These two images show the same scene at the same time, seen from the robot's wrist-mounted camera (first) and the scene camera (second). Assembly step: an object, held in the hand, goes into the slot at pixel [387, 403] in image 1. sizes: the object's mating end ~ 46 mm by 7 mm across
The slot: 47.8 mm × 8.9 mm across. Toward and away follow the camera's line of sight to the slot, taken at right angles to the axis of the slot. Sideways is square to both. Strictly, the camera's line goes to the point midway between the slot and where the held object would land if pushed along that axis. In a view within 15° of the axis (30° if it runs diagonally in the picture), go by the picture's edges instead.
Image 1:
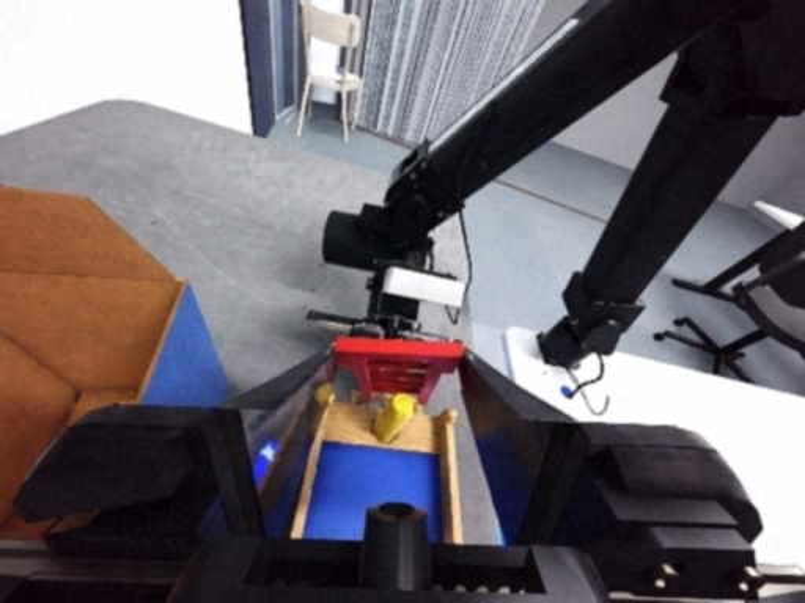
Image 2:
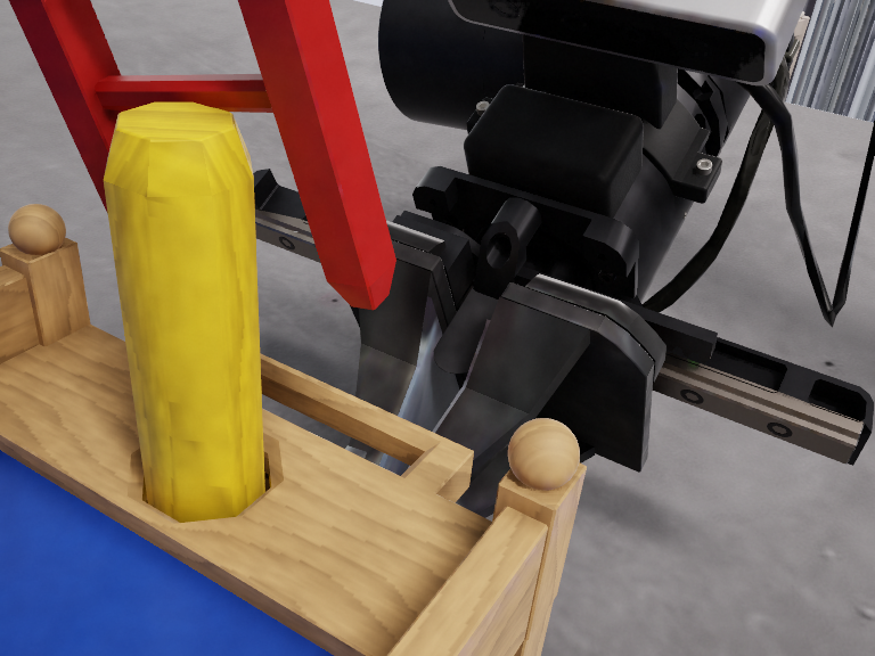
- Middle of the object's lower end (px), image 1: (394, 400)
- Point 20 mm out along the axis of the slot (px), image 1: (392, 393)
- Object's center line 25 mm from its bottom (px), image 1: (395, 391)
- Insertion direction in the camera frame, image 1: [-0.27, 0.64, 0.72]
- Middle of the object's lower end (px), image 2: (261, 285)
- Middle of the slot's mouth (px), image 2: (295, 399)
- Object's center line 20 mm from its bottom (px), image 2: (214, 158)
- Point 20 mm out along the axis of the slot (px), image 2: (294, 298)
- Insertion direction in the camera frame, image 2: [-0.08, 0.84, 0.54]
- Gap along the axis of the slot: 26.3 mm
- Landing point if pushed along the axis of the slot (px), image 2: (266, 425)
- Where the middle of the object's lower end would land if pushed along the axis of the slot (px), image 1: (387, 413)

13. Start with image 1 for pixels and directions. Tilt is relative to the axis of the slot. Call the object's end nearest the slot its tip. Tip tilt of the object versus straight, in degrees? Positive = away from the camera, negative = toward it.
+14.5°

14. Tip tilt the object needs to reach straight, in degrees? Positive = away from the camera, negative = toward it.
-14.5°

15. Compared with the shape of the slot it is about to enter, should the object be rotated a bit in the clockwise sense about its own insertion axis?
Yes

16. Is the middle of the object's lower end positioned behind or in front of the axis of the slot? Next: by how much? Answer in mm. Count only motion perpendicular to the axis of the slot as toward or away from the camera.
7.1 mm in front

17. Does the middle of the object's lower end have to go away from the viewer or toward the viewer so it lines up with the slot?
Away

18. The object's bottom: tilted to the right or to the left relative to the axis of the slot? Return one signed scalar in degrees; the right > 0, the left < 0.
6.7

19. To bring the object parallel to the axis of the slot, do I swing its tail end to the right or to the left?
Right
